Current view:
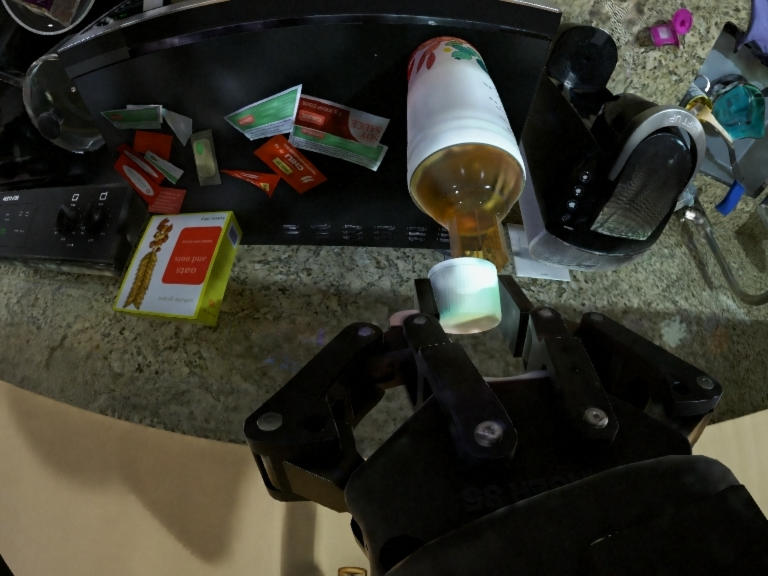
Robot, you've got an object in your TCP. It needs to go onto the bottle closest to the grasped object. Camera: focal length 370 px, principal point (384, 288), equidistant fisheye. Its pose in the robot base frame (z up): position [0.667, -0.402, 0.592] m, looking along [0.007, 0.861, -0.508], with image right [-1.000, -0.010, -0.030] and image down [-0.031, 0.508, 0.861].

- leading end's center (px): (462, 273)
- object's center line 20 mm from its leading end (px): (464, 314)
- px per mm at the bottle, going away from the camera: 1.2
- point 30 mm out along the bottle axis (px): (487, 321)
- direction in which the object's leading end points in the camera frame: [0.03, -0.91, 0.41]
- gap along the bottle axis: 4.7 mm
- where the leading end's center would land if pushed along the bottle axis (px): (461, 264)
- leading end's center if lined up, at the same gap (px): (481, 271)

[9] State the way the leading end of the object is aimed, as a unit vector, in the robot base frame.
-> [0.00, -0.11, -0.99]

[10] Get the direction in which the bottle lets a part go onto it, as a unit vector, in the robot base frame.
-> [0.00, 0.00, -1.00]

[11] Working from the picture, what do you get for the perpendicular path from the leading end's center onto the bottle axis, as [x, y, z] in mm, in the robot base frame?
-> [-8.7, -2.3, 0.0]

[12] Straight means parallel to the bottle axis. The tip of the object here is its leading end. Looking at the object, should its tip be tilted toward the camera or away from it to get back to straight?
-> away

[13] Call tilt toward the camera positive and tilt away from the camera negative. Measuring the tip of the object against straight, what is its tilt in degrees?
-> +6°

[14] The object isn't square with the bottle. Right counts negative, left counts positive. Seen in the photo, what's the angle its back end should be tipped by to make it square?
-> -2°

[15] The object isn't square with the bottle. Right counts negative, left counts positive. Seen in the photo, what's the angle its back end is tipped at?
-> 2°

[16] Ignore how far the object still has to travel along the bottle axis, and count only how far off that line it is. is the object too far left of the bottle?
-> yes

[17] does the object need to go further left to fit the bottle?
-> no
